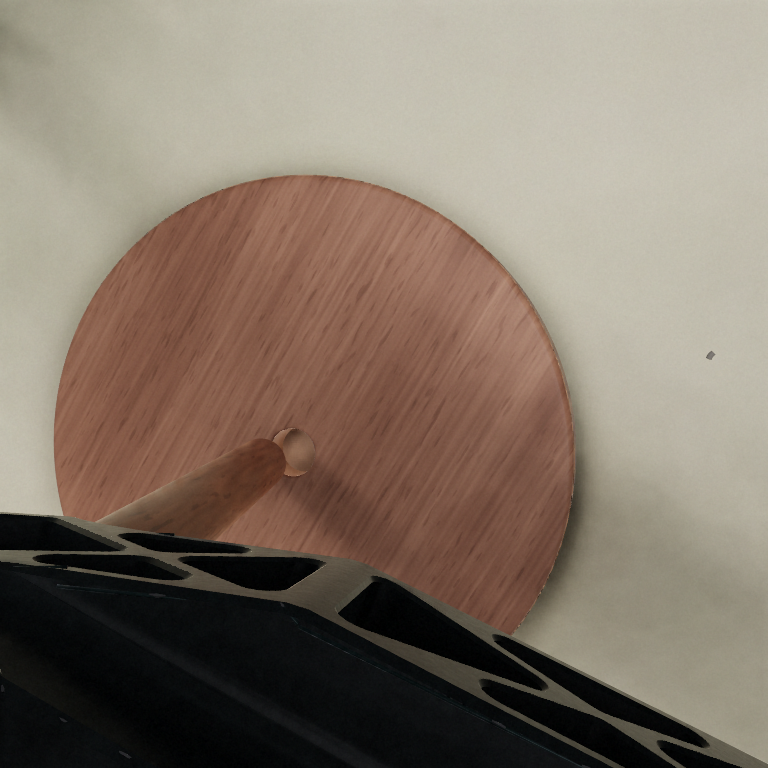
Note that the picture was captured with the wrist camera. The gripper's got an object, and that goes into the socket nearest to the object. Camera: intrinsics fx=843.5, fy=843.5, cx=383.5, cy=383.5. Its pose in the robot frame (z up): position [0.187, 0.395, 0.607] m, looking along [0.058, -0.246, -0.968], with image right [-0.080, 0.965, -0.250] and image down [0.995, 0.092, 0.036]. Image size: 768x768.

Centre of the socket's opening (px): (291, 452)
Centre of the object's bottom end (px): (261, 462)
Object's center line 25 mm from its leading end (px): (240, 478)
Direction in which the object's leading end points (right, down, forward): [0.03, -0.03, 1.00]
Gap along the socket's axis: 20.1 mm
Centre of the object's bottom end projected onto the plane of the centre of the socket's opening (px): (291, 453)
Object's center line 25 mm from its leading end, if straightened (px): (215, 478)

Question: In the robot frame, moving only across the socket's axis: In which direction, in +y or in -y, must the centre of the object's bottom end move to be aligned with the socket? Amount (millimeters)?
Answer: 0.1 mm -y

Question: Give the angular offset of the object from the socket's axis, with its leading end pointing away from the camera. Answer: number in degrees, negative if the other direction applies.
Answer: +12.2

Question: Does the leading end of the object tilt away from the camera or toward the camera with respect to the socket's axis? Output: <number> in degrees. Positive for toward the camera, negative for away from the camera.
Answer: -12.2

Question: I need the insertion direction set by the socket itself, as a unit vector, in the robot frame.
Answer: [0.00, 0.00, -1.00]

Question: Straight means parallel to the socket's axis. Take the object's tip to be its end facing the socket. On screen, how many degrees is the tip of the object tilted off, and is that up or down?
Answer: 3.8°, up

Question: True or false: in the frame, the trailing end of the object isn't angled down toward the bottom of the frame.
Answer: False

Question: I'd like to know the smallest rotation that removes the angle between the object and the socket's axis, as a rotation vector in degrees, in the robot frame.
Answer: [13, 1, 0]

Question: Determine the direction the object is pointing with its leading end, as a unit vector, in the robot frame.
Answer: [0.02, -0.22, -0.98]
